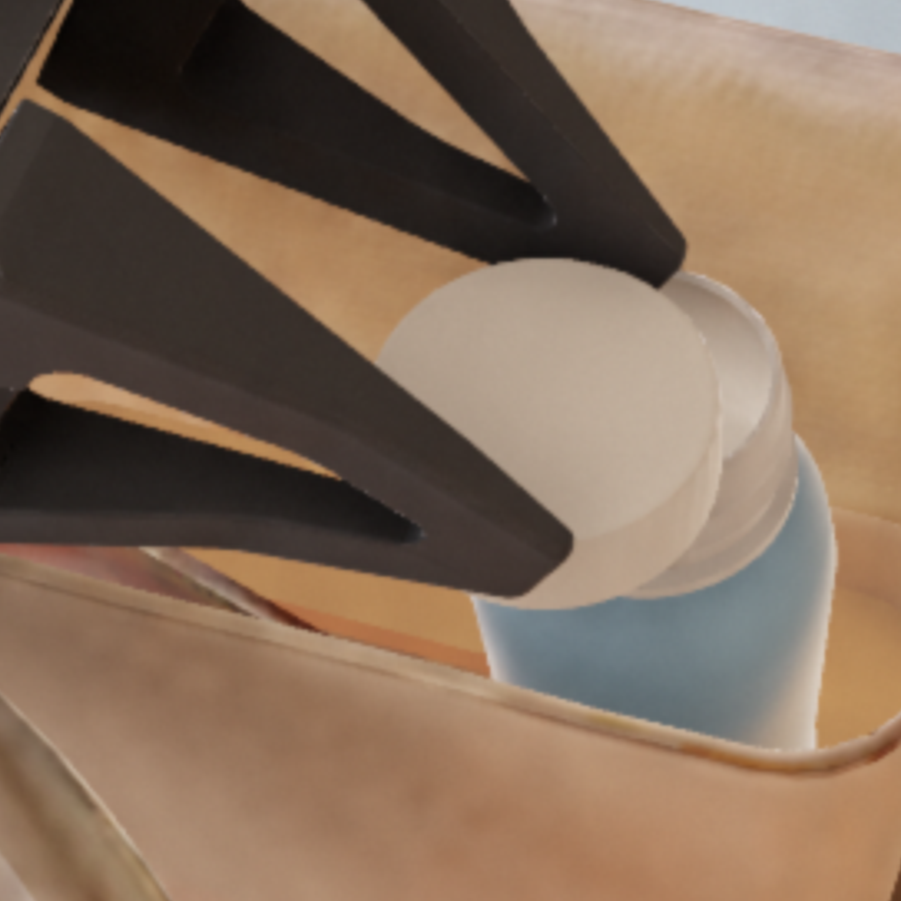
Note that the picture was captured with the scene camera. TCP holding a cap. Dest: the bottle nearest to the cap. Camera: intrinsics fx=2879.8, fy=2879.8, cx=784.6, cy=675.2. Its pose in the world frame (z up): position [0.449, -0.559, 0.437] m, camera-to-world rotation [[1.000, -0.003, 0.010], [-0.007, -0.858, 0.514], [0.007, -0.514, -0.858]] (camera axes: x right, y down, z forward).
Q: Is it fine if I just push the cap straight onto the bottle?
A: No. Shift the cap 11.8 mm right and 12.9 mm away from the camera. Then slide it straight on.
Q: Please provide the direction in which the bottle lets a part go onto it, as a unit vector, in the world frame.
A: [0.00, 0.00, -1.00]
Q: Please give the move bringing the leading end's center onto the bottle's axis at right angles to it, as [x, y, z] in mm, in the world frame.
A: [10.6, 13.9, 0.0]
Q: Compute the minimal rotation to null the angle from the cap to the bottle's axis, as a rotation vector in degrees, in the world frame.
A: [-1, -1, 0]
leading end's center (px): (549, 463)
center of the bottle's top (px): (640, 374)
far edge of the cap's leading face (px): (539, 324)
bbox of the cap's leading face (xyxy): [376, 324, 721, 610]
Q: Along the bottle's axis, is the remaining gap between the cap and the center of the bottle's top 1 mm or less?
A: yes
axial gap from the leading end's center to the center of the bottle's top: 1.0 mm
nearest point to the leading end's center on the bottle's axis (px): (640, 369)
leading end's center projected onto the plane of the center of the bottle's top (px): (549, 468)
